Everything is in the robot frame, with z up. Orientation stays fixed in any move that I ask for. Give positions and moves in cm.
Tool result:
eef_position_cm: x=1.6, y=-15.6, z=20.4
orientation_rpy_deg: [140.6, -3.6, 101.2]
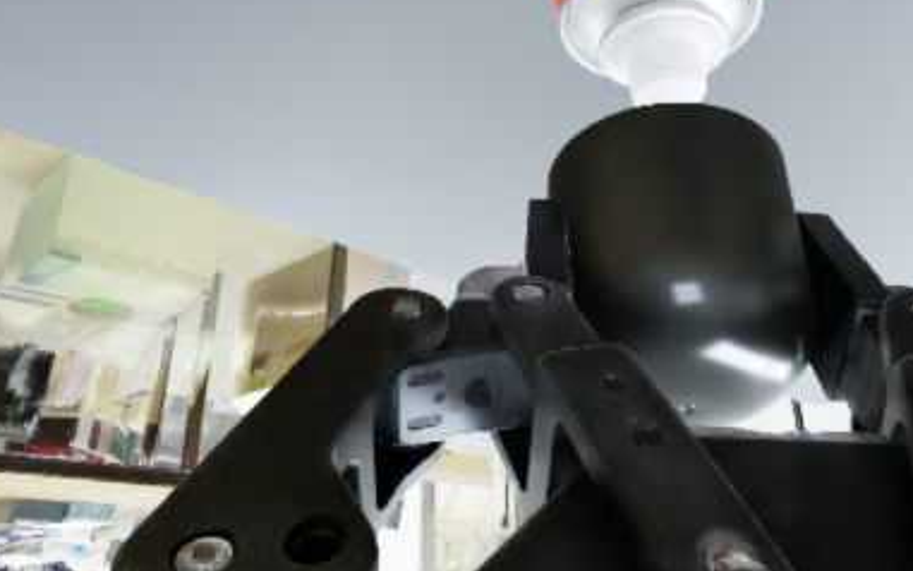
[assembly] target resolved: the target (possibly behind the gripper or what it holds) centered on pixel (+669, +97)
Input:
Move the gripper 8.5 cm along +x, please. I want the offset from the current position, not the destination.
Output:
x=8.5, y=0.0, z=0.0

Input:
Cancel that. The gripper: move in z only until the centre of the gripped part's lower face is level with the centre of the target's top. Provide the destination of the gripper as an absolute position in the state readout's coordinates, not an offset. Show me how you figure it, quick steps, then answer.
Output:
Now at x=1.6, y=-15.6, z=20.4
Move by x=0.0, y=0.0, z=-2.5
x: 1.6 + 0.0 = 1.6
y: -15.6 + 0.0 = -15.6
z: 20.4 - 2.5 = 17.9
=> x=1.6, y=-15.6, z=17.9
